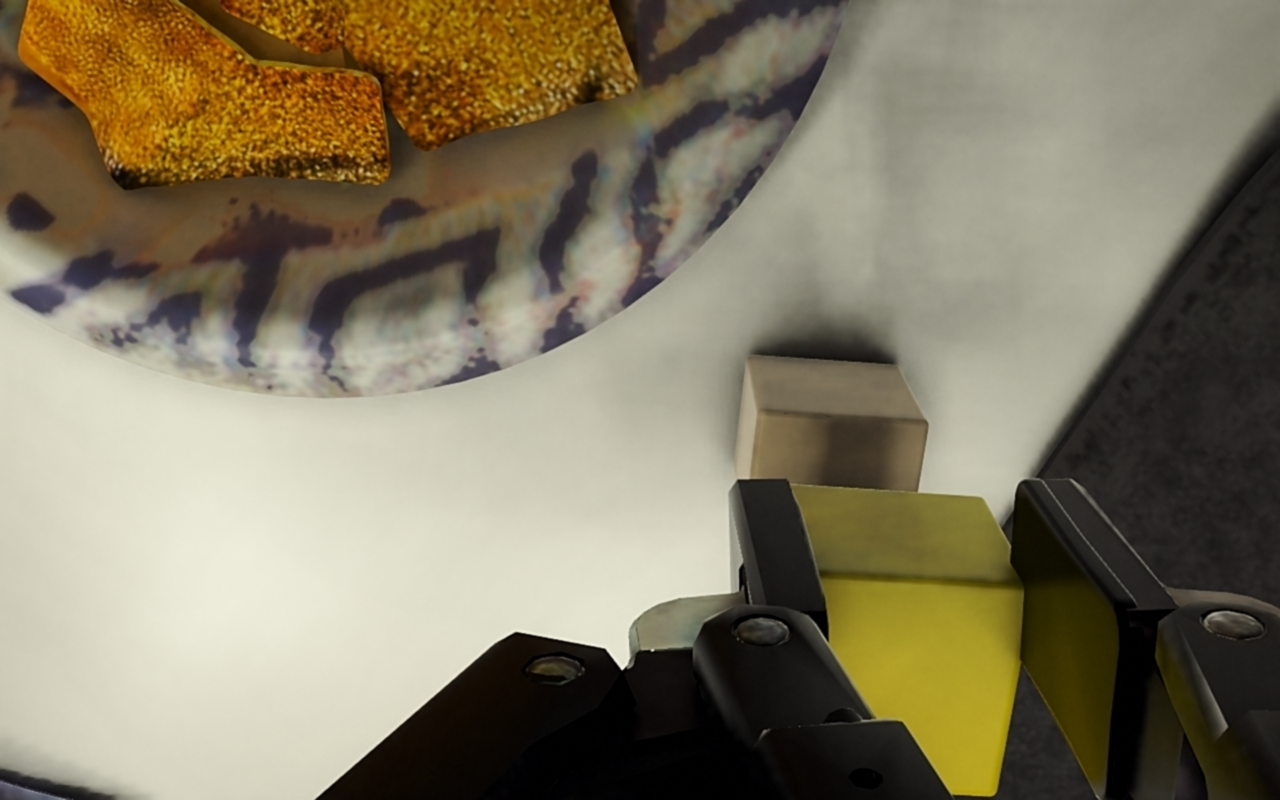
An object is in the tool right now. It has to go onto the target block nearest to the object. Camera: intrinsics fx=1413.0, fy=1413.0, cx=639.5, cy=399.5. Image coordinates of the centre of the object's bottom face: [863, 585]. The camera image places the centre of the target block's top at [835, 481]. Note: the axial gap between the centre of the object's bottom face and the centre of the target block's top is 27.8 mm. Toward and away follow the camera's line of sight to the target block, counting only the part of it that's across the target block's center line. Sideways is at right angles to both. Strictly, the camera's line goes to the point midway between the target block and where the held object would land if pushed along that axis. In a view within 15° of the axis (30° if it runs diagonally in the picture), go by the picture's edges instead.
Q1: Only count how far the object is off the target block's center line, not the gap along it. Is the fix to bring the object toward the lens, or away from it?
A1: Toward the lens, 3 mm.
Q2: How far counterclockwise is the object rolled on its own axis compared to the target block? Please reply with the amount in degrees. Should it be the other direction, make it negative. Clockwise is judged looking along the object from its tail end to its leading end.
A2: 0
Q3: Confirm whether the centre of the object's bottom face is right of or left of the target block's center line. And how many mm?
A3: left, 2 mm
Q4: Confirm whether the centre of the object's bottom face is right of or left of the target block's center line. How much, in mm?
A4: left, 2 mm
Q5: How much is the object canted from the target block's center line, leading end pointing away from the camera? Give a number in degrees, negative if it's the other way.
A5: 1
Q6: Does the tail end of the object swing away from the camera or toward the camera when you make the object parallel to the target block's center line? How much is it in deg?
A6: away, 1°
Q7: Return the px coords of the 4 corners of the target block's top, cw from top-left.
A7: [757, 409], [931, 421], [911, 550], [742, 539]
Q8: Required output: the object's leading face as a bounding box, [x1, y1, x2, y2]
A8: [746, 480, 984, 684]
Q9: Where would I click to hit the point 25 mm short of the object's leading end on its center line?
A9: [898, 674]
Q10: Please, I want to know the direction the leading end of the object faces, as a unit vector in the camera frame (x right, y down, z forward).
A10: [-0.02, -0.31, 0.95]
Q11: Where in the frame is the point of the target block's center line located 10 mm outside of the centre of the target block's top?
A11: [846, 507]
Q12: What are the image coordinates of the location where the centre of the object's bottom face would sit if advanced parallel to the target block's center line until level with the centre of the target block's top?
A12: [831, 504]
